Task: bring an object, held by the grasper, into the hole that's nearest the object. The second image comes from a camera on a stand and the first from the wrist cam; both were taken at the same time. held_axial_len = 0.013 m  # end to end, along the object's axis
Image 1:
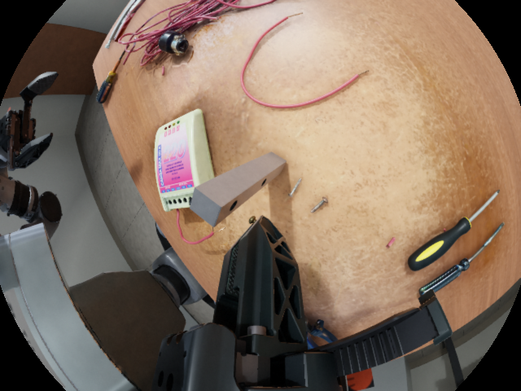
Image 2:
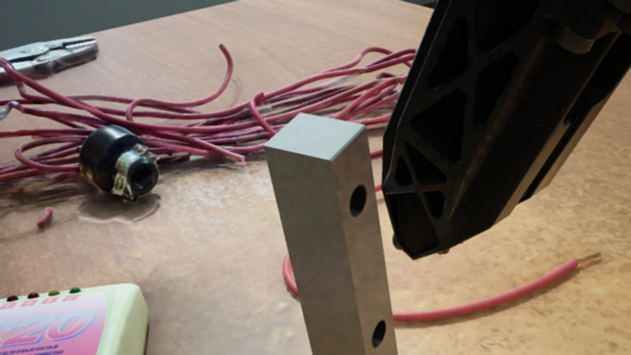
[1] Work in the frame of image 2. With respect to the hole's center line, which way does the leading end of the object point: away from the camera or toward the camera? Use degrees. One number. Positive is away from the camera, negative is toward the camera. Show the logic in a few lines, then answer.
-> If it were straight, the object would be seen about 66° from end-on
It's seen about 64° from end-on
Its back end leans 66 - 64 = 2° toward the camera, so its leading end points away from the camera
So: 2
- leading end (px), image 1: x=250, y=218
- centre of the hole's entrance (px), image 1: x=233, y=205
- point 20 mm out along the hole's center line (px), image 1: x=261, y=224
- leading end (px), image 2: x=395, y=236
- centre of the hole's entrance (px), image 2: x=358, y=200
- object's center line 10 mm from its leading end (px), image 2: x=434, y=246
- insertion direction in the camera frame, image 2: [-0.83, -0.20, 0.52]
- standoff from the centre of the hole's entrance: 11.7 mm
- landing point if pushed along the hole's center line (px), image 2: x=351, y=224
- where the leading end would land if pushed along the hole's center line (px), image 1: x=235, y=207
